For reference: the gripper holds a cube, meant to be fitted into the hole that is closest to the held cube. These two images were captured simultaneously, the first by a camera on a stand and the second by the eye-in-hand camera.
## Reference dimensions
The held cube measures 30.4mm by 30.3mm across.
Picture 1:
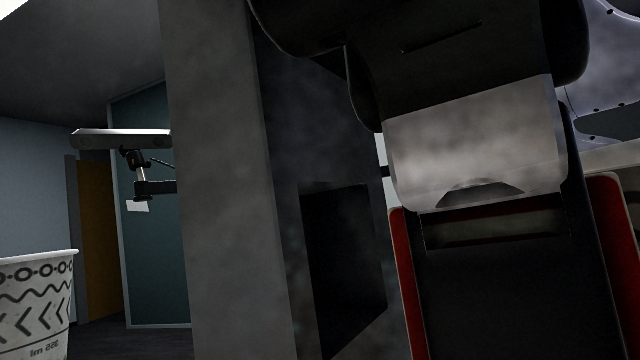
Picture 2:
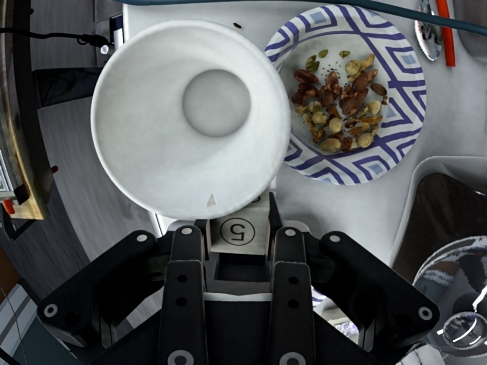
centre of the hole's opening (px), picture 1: (349,254)
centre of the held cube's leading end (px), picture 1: (423,283)
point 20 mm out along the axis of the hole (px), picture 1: (446,246)
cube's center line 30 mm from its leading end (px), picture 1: (617,274)
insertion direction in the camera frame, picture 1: [-0.84, 0.19, 0.51]
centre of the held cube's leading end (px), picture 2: (239,236)
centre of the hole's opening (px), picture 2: (242,262)
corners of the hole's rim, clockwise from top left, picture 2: (219,244), (267,246), (271,282), (213,279)
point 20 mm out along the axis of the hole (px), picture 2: (244,236)
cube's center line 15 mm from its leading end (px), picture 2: (239,216)
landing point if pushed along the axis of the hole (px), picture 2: (238,253)
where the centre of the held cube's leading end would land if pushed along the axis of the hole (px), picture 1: (361,285)

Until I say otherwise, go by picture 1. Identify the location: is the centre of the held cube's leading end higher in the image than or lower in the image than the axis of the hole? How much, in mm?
lower, 6.6 mm

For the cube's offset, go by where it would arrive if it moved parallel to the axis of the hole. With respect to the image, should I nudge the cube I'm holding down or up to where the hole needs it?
up

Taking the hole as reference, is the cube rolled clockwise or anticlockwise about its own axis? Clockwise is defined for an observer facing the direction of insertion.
clockwise

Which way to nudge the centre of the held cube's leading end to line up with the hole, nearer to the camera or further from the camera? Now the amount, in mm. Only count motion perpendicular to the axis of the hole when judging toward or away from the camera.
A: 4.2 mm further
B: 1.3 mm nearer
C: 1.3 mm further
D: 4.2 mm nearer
D

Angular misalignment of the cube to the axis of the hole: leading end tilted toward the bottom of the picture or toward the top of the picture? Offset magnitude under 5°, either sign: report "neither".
neither

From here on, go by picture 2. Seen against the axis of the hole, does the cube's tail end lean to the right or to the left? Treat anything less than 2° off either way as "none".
none
